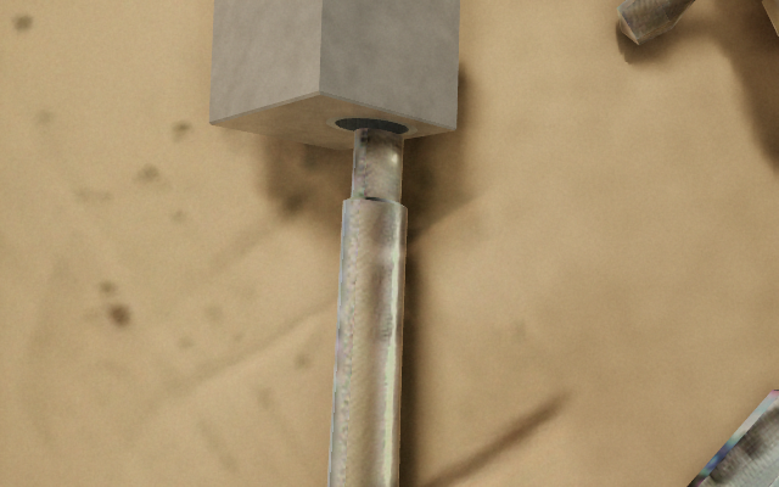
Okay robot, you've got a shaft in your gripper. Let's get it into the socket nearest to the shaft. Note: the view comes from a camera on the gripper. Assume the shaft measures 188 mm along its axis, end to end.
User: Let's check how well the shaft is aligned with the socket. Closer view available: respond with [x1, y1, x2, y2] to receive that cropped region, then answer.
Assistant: [200, 50, 600, 450]
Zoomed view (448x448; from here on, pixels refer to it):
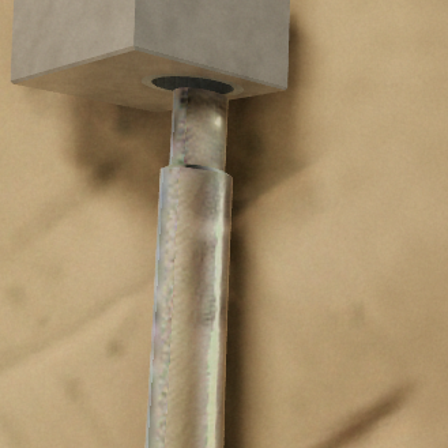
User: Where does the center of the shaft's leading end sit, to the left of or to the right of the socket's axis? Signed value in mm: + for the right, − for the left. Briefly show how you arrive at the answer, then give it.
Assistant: Leading end at [201, 94], socket at [193, 86]
Gap along the axis ≈ 1.6 mm
Pushed straight in, it lands at [201, 86]
Its miss has a component of 8.1 px to the right
Scale that way ≈ 4.93 px/mm
Offset = 8.1 / 4.93 = 1.6 mm
So: 1.6
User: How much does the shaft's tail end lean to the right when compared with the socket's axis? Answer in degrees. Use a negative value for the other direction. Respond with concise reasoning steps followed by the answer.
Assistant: Leading end at [201, 94]
50 mm back along its center line: [189, 342]
If it were straight, that would be at [193, 342]
The difference has a component of 3.3 px to the left
At about 5.02 px/mm, that's 3.3 / 5.02 = 0.7 mm
Its tail end leans asin(0.7 / 50) = 1° that way, so its leading end points to the right
So: -1
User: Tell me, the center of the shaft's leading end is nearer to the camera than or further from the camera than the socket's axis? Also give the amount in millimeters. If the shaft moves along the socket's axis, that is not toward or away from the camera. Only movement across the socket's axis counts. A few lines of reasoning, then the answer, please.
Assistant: Leading end at [201, 94], socket at [193, 86]
Gap along the axis ≈ 1.6 mm
Pushed straight in, it lands at [201, 86]
Its miss has a component of 0.2 px nearer to the camera
Scale that way ≈ 1.09 px/mm
Offset = 0.2 / 1.09 = 0.2 mm
So: 0.2 mm nearer
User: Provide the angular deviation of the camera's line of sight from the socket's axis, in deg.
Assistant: 77
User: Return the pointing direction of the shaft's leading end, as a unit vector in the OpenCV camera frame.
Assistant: [0.04, -1.00, 0.06]
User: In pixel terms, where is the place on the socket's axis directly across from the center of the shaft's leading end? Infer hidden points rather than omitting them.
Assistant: [193, 93]
